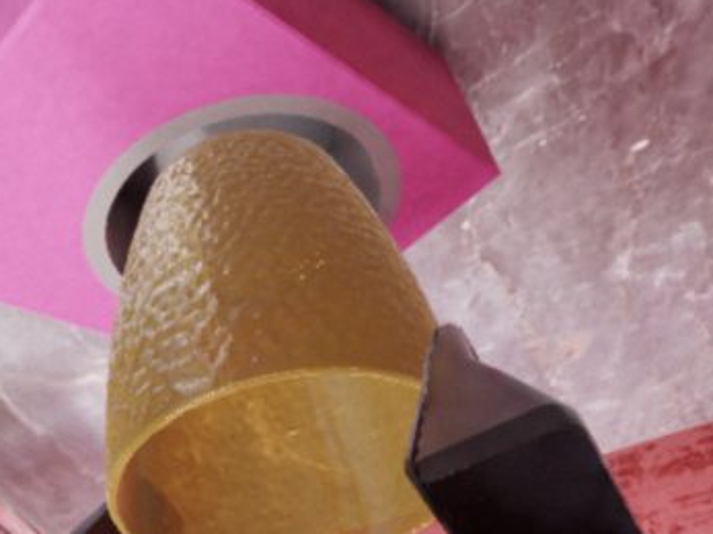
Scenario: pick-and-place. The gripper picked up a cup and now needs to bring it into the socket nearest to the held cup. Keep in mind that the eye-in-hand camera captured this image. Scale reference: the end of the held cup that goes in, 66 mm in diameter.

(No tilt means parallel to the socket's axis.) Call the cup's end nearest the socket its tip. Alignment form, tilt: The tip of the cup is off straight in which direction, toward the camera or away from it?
The tip is off straight by 7° away from the camera.
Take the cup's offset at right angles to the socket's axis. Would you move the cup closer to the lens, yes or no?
No
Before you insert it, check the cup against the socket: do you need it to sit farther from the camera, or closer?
Farther
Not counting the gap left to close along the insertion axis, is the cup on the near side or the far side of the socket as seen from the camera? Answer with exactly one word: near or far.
near
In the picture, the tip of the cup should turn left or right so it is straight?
left
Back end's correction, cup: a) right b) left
a
